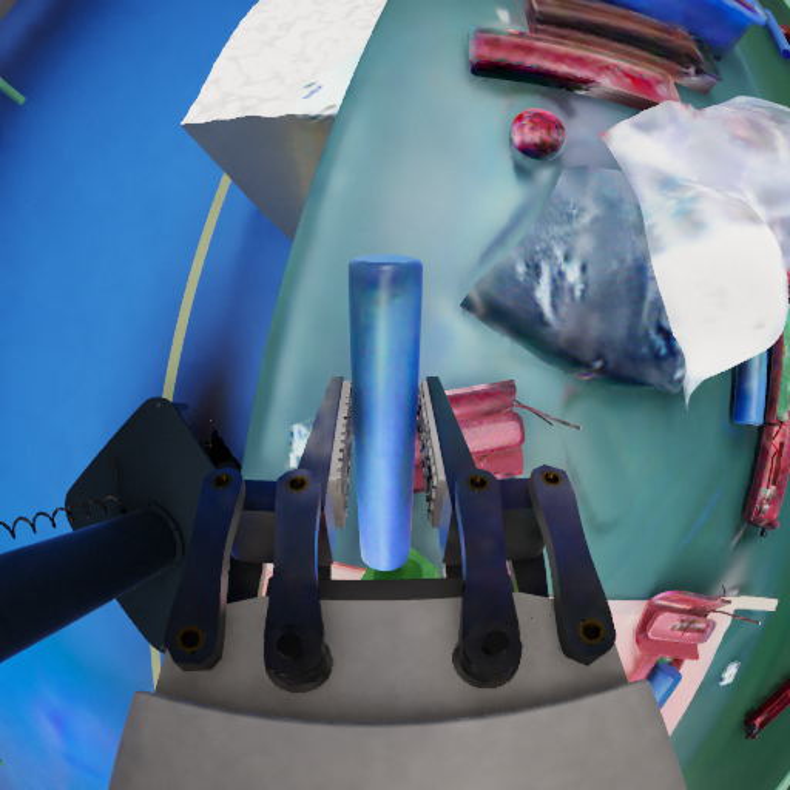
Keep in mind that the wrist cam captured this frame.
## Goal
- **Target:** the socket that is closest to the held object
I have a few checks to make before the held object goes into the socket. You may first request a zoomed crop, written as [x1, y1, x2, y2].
[240, 400, 510, 670]
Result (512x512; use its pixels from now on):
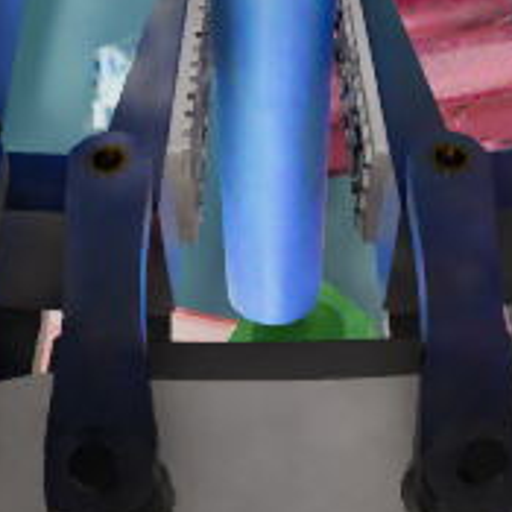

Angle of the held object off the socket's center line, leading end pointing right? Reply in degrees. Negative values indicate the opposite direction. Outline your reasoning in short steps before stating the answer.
Leading end at x=274, y=293
50 mm back along its center line: x=273, y=153
If it were straight, that would be at x=237, y=155
The difference has a component of 35.8 px right
At about 4.42 px/mm, that's 35.8 / 4.42 = 8.1 mm
Its tail end leans asin(8.1 / 50) = 9° that way, so its leading end points left
Final answer: -9

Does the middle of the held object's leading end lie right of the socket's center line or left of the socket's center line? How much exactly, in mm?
3.2 mm left

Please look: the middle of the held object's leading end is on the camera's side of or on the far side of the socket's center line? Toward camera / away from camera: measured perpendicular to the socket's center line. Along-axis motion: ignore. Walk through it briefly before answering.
Leading end at x=274, y=293, socket at x=298, y=335
Gap along the axis ≈ 6.1 mm
Pushed straight in, it lands at x=277, y=307
Its miss has a component of 32.2 px away from the camera
Scale that way ≈ 2.86 px/mm
Offset = 32.2 / 2.86 = 11.3 mm
Final answer: Far side
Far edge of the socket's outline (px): x=288, y=300
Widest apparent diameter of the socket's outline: 97 px
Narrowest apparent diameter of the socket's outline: 75 px
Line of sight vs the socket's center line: 37 degrees
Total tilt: 10 degrees
